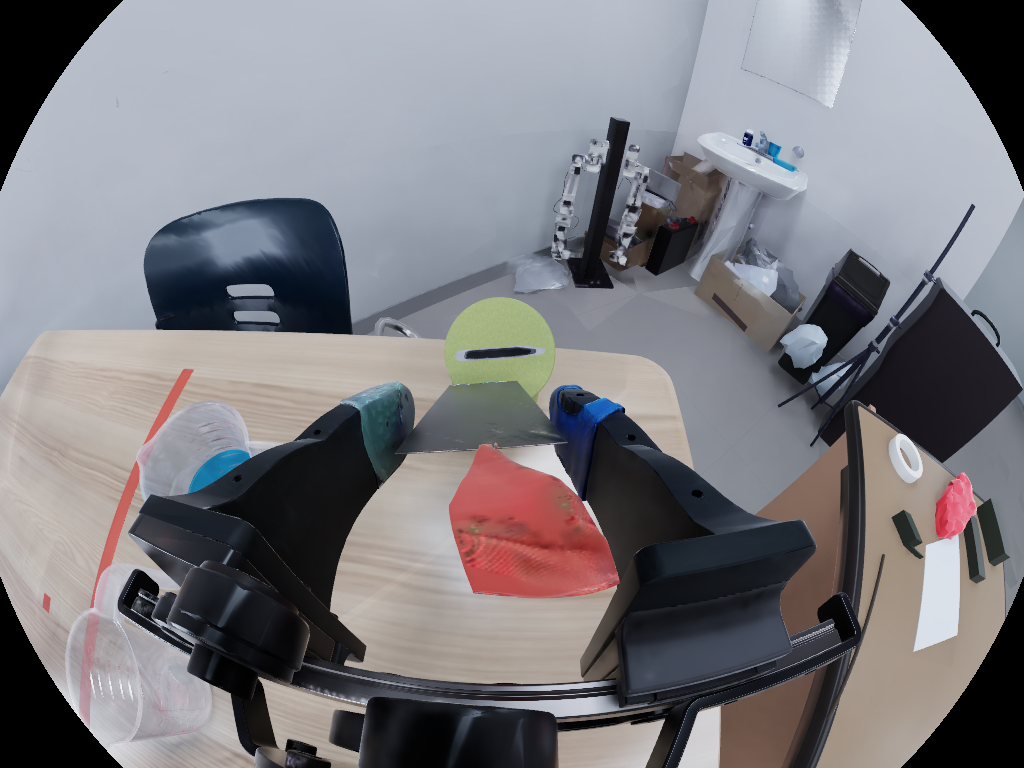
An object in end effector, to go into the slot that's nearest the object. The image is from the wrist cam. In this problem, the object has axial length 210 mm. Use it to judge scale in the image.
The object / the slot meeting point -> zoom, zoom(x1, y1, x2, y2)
zoom(410, 270, 590, 450)
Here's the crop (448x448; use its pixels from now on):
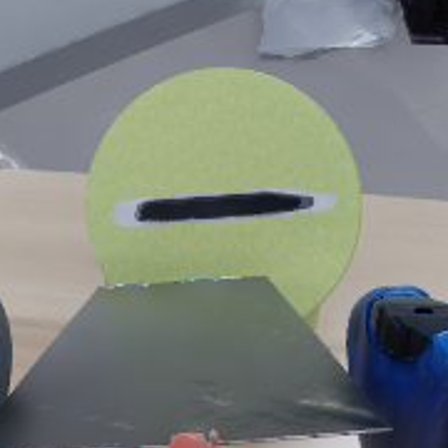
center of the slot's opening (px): (224, 206)
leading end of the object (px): (181, 282)
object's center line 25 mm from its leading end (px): (183, 293)
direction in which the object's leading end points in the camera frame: [-0.09, -0.10, 0.99]
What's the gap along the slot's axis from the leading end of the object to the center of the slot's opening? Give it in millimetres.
Can't tell exactly when looking along the axis: about 0 to 21 mm. A side view would help.
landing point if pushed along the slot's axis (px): (182, 276)
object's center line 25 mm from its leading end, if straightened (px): (181, 291)
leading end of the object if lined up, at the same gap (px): (227, 206)
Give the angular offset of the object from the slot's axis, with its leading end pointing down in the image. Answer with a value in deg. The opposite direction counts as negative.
-1
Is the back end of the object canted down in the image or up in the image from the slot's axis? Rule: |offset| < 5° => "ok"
ok
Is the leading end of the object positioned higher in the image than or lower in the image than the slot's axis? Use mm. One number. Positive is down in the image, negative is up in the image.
19
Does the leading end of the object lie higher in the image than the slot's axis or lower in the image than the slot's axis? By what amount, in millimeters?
19 mm lower
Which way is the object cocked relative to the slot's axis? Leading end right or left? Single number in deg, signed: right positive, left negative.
-1
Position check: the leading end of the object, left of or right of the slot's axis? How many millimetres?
12 mm left
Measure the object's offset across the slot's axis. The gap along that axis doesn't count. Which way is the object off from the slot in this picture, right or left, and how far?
Left, 12 mm
